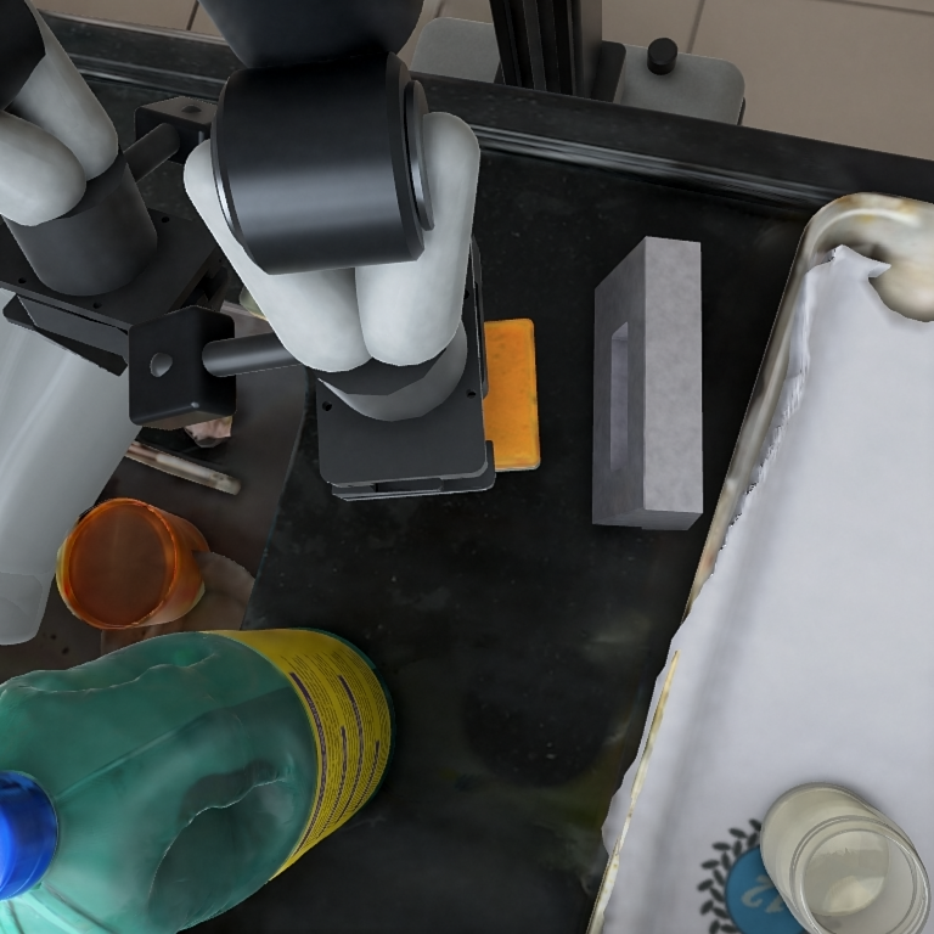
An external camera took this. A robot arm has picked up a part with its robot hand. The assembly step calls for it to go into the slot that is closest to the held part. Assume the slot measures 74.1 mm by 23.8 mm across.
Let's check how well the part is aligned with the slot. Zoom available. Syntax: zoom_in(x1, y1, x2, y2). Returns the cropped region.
zoom_in(380, 200, 700, 520)
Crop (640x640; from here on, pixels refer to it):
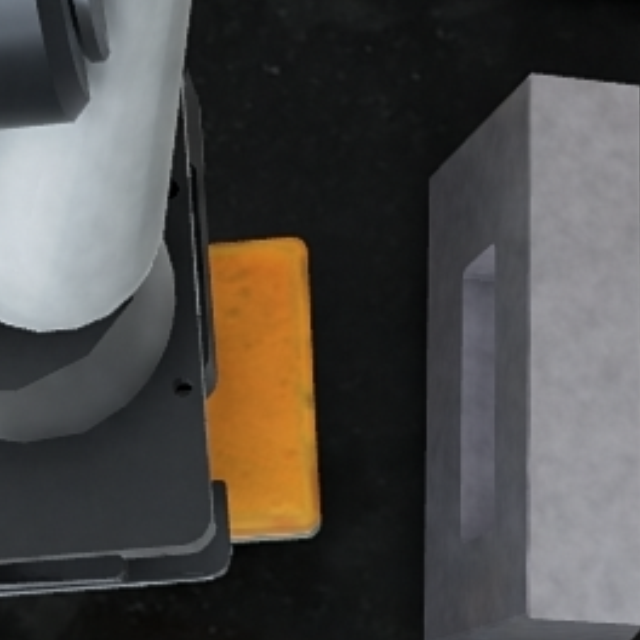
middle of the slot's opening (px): [477, 394]
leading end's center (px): [314, 387]
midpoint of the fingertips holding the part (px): [103, 406]
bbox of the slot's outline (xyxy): [460, 241, 495, 544]
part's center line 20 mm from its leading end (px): [234, 392]
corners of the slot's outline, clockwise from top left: [462, 268], [495, 241], [494, 530], [460, 544]
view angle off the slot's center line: 70°
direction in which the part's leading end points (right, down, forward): [1.00, -0.05, -0.07]
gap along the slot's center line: 44 mm
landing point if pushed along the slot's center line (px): [483, 401]
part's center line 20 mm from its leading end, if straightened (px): [236, 381]
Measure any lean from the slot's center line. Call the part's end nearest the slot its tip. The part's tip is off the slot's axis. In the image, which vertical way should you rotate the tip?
Down
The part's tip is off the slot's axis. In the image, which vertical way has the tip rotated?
Up
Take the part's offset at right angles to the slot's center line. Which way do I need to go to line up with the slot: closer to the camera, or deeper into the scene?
Deeper into the scene.
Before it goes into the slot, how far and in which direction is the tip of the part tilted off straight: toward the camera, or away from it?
14° toward the camera
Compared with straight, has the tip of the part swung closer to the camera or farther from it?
closer
